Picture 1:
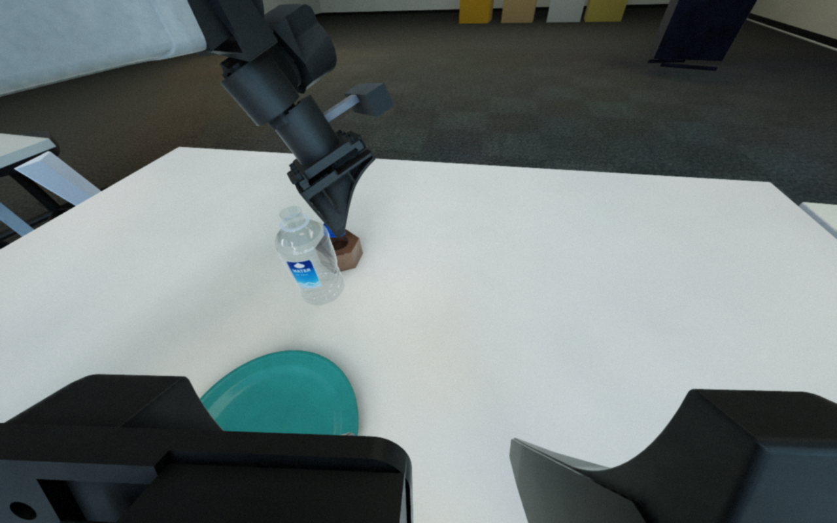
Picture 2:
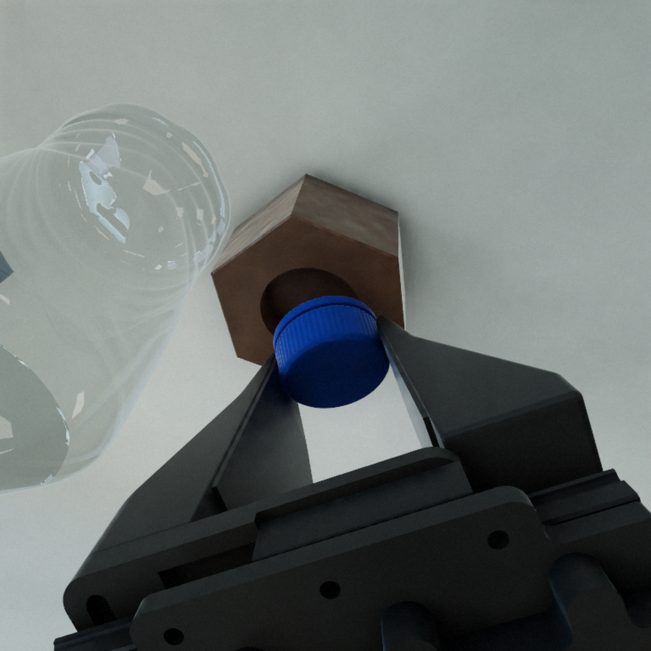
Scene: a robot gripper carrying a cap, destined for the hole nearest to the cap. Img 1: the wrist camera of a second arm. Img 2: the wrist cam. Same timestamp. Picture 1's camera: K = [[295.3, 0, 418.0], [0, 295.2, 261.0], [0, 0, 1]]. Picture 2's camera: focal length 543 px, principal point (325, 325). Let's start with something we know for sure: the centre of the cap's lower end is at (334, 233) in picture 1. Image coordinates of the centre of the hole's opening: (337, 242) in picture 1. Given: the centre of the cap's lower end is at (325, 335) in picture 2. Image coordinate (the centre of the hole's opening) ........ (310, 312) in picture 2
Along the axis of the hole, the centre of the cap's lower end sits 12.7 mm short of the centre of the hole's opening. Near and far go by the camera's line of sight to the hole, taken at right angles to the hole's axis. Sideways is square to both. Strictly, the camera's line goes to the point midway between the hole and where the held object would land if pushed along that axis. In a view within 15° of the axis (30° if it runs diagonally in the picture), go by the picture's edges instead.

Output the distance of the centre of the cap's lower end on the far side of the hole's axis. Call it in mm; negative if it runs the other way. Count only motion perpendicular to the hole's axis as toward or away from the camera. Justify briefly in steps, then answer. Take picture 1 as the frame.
Picture 1: leading end at (334, 233), hole at (337, 242)
Picture 2: leading end at (325, 335), hole at (310, 312)
Let g be the gap along the axis, d the offset away from picture 1's camera, and s the offset to the right in picture 1
s ≈ 0.4 mm
In picture 1 it looks 13.7 mm out along the axis: 0.78 g + 0.63 d = 13.7
In picture 2 it looks 5.7 mm across the axis (right is positive): 0.91 d + 0.42 s = 5.7
Solving: g = 12.7 mm, d = 6.1 mm
So: +6.1
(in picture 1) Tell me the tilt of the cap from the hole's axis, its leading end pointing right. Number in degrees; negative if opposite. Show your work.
Leading end at (334, 233)
10 mm back along its center line: (334, 227)
If it were straight, that would be at (332, 228)
The difference has a component of 1.5 px right
At about 0.73 px/mm, that's 1.5 / 0.73 = 2.1 mm
Its rear end leans asin(2.1 / 10) = 12° that way, so its leading end points left
So: -12
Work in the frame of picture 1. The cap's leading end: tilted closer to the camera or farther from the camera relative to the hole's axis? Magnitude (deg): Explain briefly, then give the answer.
If it were straight, the cap would be seen about 53° from end-on
It's seen about 69° from end-on
Its rear end leans 69 - 53 = 16° farther from the camera, so its leading end points closer to the camera
So: Closer, 16°
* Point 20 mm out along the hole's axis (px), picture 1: (333, 232)
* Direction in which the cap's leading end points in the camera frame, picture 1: [-0.06, 0.89, 0.45]
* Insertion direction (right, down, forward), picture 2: [0.11, -0.58, 0.81]
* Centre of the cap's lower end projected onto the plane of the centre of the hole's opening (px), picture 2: (330, 310)
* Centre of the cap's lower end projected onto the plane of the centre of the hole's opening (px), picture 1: (336, 240)
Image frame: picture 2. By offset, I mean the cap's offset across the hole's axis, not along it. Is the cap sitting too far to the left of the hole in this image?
No
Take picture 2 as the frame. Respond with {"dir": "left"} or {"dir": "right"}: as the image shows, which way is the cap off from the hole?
{"dir": "right"}
